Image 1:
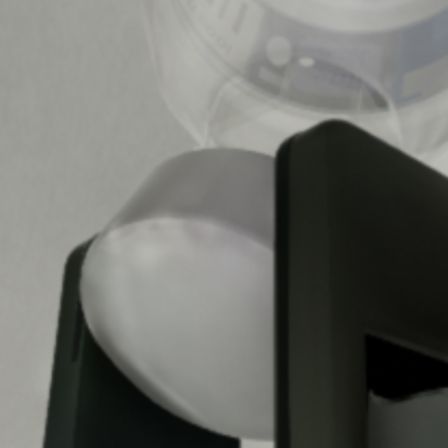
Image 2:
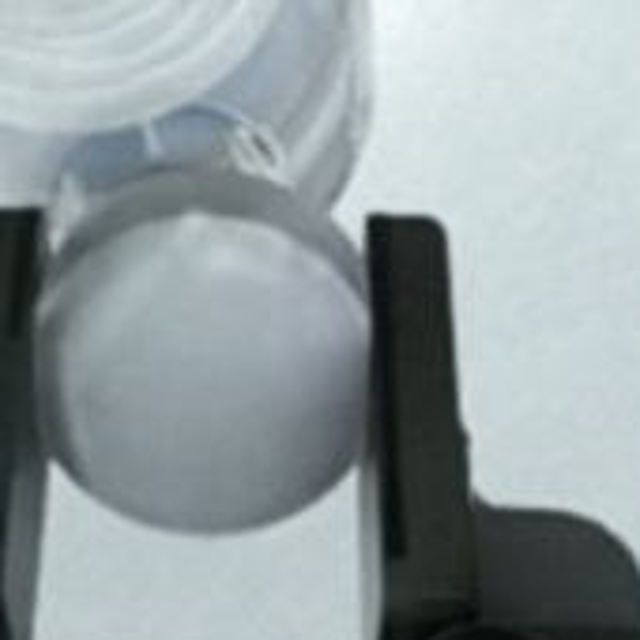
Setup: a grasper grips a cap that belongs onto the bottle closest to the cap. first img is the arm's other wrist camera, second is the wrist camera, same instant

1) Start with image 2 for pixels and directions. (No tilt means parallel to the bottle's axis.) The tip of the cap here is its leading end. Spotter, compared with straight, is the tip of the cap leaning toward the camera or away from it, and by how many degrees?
Away from the camera, 9°
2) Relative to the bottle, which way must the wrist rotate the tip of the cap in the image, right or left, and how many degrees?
Left, 9 degrees
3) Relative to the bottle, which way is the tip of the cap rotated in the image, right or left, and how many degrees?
Right, 9 degrees
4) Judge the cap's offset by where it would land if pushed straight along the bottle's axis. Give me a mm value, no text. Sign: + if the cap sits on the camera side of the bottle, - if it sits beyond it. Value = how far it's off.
2
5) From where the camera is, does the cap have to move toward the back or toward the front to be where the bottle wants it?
back
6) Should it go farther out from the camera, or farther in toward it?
Farther out from the camera, 2 mm.
